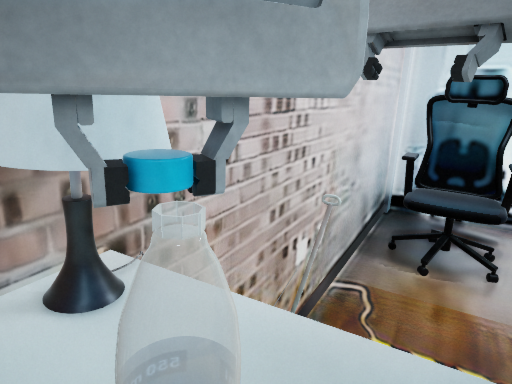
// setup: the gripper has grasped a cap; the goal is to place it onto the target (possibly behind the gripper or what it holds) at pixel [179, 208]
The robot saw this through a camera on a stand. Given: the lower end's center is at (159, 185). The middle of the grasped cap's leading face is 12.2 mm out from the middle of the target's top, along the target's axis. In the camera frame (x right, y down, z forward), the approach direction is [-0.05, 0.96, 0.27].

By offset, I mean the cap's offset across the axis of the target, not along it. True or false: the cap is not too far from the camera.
True
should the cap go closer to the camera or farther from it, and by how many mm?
farther from the camera, 3 mm
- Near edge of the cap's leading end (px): (158, 194)
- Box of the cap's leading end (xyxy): [124, 178, 193, 194]
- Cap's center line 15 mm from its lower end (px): (158, 153)
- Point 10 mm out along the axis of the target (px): (178, 188)
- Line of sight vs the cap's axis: 76°
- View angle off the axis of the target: 72°
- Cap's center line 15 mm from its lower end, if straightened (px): (159, 153)
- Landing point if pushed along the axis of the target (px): (160, 210)
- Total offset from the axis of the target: 0.009 m
